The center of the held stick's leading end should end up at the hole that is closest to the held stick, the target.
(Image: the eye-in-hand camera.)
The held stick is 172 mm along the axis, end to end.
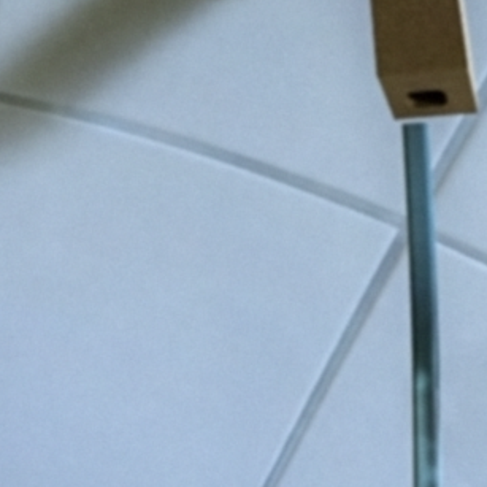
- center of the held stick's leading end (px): [415, 125]
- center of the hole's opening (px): [426, 99]
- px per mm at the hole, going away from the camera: 3.3
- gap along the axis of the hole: 0.45 cm
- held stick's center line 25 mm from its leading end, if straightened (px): [424, 252]
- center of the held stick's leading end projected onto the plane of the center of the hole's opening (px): [413, 105]

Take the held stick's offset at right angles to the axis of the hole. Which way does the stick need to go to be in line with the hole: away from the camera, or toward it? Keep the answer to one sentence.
It needs to go toward the camera.

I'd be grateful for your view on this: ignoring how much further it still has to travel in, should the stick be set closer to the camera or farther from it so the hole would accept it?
closer

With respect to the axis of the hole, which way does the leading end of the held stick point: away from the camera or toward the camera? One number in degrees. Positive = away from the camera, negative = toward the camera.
-12

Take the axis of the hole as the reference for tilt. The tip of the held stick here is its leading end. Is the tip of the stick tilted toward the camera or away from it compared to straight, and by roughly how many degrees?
Toward the camera, 12°
